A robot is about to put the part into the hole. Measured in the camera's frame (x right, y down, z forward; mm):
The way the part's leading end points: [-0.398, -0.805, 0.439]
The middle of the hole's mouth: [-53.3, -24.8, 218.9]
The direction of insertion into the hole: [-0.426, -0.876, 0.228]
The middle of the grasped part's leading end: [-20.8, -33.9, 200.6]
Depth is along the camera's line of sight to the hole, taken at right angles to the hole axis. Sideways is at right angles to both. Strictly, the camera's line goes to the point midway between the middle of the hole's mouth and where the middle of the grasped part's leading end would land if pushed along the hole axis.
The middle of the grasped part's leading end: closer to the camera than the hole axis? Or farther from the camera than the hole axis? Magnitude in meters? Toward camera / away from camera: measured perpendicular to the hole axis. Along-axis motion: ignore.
closer, 0.020 m
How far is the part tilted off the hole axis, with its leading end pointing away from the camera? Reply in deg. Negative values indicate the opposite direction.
+12.8
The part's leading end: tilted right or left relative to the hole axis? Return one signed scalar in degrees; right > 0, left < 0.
+1.0
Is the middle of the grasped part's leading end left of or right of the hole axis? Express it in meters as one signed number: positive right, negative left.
+0.031
